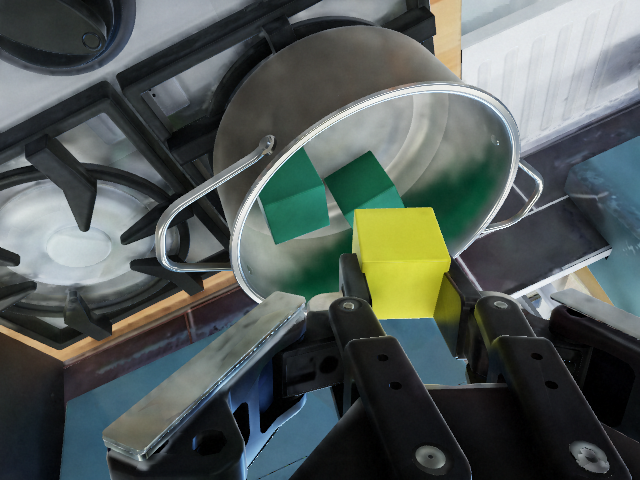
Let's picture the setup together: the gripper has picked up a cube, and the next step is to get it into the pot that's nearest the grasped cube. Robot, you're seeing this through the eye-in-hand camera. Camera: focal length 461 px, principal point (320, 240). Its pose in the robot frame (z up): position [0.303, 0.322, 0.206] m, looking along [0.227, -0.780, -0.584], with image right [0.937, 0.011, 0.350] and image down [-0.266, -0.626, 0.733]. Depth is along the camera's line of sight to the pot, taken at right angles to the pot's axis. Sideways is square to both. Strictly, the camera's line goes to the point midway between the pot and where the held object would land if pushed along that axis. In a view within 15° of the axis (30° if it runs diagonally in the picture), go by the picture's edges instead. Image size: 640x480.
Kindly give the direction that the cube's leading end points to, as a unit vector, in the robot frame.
[0.31, -0.18, -0.93]
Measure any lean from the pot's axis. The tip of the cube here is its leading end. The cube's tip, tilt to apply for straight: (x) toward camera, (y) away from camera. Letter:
x
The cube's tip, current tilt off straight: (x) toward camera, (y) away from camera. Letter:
y
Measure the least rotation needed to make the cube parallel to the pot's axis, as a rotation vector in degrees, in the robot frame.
[11, 18, 0]
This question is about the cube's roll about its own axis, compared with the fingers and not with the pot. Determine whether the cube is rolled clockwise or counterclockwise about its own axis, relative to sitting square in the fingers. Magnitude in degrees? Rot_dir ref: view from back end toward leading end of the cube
Counterclockwise, 1°
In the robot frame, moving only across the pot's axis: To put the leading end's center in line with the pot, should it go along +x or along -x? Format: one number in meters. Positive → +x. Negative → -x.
0.003
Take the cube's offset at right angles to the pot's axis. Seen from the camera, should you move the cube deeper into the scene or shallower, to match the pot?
Deeper
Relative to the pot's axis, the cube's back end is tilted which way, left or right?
Left
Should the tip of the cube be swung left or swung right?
It should be swung left.
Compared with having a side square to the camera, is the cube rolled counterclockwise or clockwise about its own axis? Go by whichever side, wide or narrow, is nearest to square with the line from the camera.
Clockwise
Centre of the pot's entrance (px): (381, 222)
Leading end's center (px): (389, 237)
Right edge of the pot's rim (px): (512, 144)
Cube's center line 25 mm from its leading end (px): (400, 283)
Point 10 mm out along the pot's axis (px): (392, 239)
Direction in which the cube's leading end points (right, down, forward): [-0.03, -0.65, 0.76]
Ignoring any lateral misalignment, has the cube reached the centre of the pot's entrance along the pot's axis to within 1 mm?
No
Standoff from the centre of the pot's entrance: 0.012 m
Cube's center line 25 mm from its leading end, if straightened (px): (420, 287)
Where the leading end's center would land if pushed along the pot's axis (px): (376, 215)
